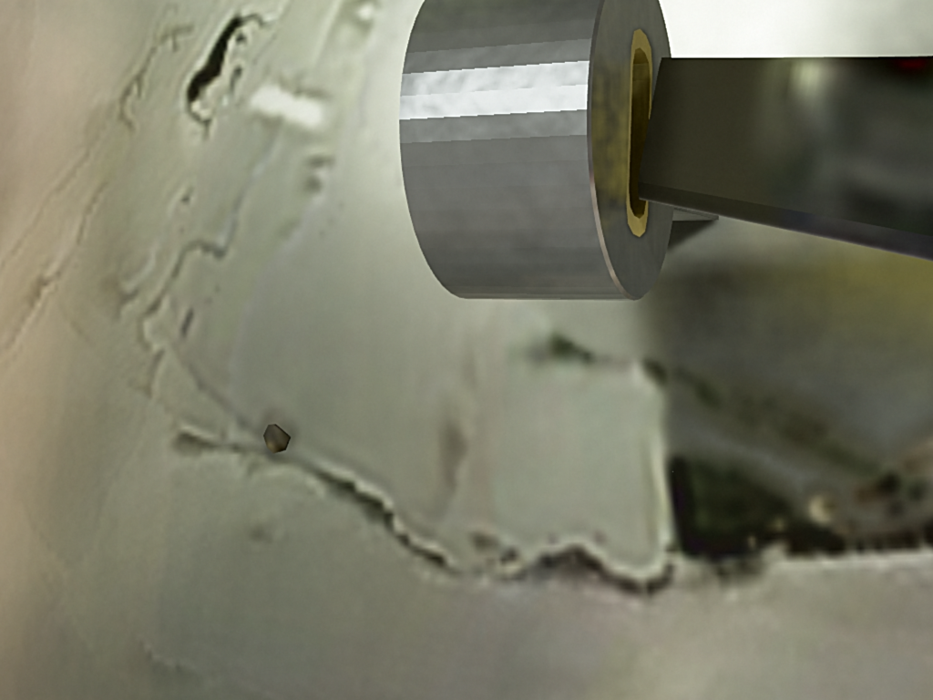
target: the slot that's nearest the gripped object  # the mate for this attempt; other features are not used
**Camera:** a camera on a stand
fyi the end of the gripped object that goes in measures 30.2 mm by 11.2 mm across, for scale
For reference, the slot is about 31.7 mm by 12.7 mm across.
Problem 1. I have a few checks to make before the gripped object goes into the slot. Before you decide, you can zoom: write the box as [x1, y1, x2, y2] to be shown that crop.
[473, 0, 933, 460]
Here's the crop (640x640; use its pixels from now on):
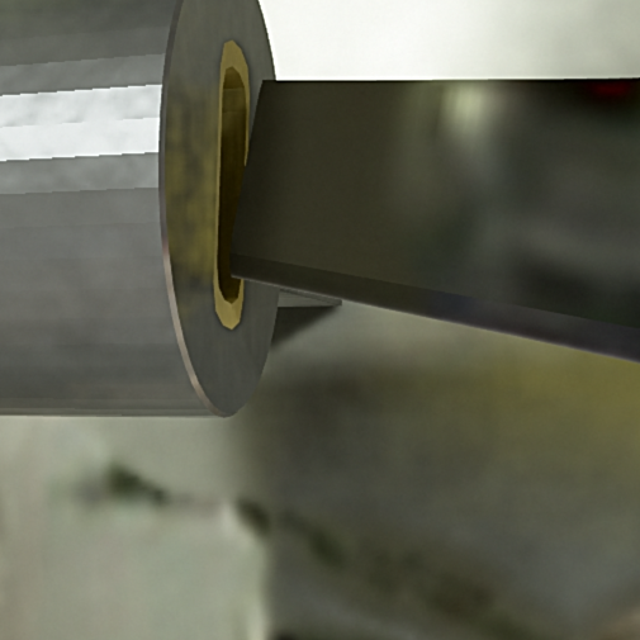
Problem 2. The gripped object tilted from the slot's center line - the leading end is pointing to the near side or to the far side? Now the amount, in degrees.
7° to the near side
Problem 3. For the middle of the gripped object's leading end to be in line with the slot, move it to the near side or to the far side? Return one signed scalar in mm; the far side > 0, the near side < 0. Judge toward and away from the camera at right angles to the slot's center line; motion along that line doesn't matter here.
-0.2
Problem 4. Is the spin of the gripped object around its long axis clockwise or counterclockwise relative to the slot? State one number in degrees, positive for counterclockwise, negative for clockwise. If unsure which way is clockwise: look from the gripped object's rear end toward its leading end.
-15
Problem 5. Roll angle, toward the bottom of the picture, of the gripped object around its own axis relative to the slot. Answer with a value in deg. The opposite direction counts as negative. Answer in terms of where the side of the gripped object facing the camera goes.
-15
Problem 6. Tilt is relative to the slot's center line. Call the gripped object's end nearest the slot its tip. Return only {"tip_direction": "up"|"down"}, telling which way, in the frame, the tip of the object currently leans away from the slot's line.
{"tip_direction": "up"}
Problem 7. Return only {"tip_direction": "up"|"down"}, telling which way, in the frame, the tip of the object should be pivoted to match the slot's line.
{"tip_direction": "down"}
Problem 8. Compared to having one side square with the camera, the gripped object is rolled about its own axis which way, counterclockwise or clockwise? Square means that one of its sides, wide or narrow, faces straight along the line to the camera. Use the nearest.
clockwise
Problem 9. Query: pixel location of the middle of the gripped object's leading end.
[248, 178]
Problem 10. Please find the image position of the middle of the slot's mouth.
[232, 185]
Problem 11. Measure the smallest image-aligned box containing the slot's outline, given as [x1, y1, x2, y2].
[216, 66, 246, 303]
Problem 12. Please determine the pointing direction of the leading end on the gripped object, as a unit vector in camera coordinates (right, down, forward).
[-0.96, -0.15, 0.25]
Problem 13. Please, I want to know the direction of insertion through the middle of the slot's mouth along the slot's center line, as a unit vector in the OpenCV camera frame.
[-0.92, -0.02, 0.39]
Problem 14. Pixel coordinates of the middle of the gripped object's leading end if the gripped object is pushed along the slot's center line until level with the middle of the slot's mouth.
[232, 179]
